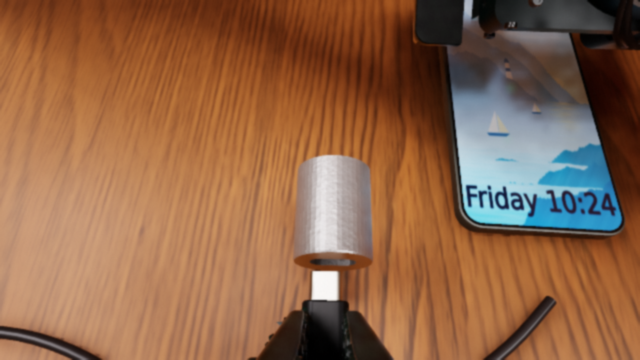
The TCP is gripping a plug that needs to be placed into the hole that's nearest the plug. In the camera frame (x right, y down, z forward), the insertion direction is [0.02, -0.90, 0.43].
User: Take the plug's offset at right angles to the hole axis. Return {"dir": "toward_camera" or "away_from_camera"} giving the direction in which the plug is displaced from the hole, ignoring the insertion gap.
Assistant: {"dir": "toward_camera"}
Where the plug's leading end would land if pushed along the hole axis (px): [326, 259]
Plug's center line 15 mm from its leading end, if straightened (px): [324, 332]
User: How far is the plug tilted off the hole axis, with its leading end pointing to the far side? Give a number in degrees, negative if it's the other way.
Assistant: -2
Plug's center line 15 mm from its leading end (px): [325, 332]
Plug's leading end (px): [325, 271]
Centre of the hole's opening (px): [332, 262]
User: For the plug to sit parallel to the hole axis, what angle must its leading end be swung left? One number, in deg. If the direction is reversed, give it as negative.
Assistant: 0
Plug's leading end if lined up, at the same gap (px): [332, 274]
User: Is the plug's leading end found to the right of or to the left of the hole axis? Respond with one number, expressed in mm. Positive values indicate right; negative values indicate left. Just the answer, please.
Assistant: -2
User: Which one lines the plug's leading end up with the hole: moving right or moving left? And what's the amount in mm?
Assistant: Right, 2 mm
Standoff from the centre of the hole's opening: 3 mm
